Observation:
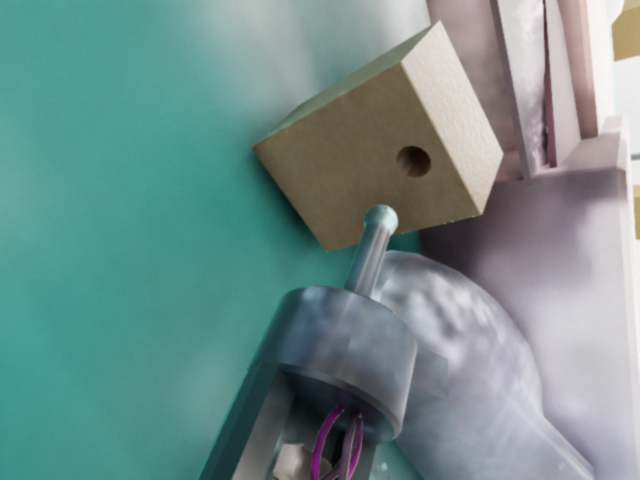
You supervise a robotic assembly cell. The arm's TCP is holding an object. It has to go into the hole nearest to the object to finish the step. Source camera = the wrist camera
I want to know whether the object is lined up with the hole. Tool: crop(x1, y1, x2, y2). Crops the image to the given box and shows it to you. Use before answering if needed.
crop(280, 110, 500, 330)
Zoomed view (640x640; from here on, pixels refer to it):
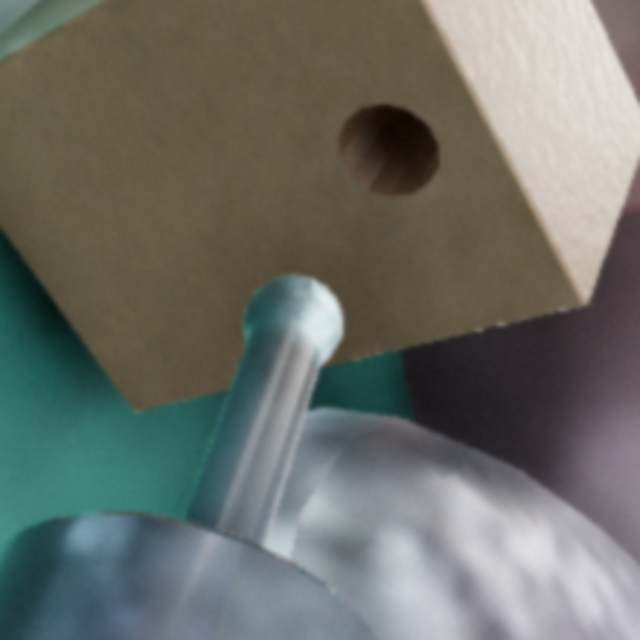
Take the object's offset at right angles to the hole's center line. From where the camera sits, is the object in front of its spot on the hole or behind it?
behind
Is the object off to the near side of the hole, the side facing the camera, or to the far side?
far
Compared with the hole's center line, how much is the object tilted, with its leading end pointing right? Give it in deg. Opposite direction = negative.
-9
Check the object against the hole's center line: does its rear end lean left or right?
right
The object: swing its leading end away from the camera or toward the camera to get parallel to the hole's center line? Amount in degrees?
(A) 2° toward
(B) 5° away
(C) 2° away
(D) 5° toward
C
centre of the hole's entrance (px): (387, 151)
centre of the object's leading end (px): (303, 291)
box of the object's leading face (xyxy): [265, 262, 341, 319]
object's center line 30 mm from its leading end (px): (200, 602)
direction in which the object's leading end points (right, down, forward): [0.32, -0.72, 0.62]
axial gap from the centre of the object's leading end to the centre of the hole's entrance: 21 mm
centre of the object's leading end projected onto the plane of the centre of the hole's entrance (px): (384, 159)
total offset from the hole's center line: 1 mm
